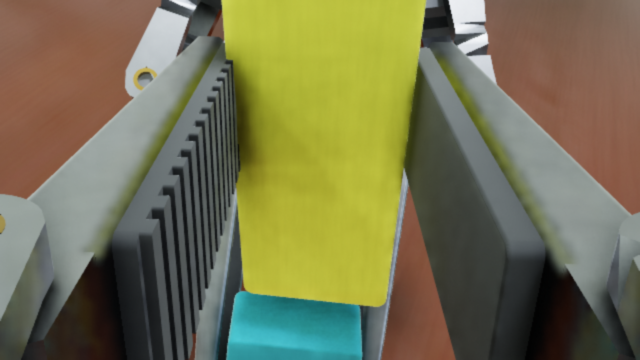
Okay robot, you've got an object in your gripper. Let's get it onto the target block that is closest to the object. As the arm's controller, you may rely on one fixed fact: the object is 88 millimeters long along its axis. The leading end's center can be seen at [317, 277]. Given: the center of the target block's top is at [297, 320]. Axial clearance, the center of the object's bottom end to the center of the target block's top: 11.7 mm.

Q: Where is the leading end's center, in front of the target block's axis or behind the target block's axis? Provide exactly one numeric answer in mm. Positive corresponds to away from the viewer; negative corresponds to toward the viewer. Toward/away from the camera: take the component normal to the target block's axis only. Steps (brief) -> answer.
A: Leading end at [317, 277], target block at [297, 320]
Gap along the axis ≈ 11.7 mm
Pushed straight on, it lands at [310, 313]
Its miss has a component of 9.7 px away from the viewer
Scale that way ≈ 3.65 px/mm
Offset = 9.7 / 3.65 = 2.7 mm
Answer: 2.7
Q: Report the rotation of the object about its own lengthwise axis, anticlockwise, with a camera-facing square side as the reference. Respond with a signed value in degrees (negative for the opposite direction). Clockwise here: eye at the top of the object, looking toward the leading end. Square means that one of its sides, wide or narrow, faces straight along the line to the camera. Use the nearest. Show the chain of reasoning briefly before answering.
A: Across its leading end, its midline runs from [250, 270] to [386, 284]
Square to the camera, that would run from [249, 275] to [386, 279]
So it's rolled about 6° clockwise
Answer: -6
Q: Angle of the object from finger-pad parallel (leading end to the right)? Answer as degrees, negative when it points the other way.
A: 0
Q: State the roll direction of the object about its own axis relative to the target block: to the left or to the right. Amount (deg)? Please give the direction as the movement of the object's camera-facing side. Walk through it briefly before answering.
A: Across its leading end, its midline runs from [250, 270] to [386, 284]
Matched to the target block, that would run from [249, 275] to [386, 278]
So it's rolled about 6° to the left
Answer: 6° left
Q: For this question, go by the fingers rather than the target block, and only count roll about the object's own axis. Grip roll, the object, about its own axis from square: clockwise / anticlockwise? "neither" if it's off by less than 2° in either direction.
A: Clockwise
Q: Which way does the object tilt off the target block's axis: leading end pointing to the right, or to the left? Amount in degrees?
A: 7° right
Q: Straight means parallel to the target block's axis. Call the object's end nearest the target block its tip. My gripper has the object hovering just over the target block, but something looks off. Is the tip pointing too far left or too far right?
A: Too far right.
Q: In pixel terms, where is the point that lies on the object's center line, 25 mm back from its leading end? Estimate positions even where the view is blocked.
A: [320, 184]
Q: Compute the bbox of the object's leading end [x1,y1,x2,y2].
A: [244, 247, 387, 309]
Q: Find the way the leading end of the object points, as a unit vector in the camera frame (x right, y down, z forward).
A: [-0.02, 0.77, 0.63]
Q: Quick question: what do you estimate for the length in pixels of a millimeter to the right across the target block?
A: 4.6
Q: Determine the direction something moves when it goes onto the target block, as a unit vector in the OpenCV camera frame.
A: [-0.14, 0.76, 0.63]
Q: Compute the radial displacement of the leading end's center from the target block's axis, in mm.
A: 3.6
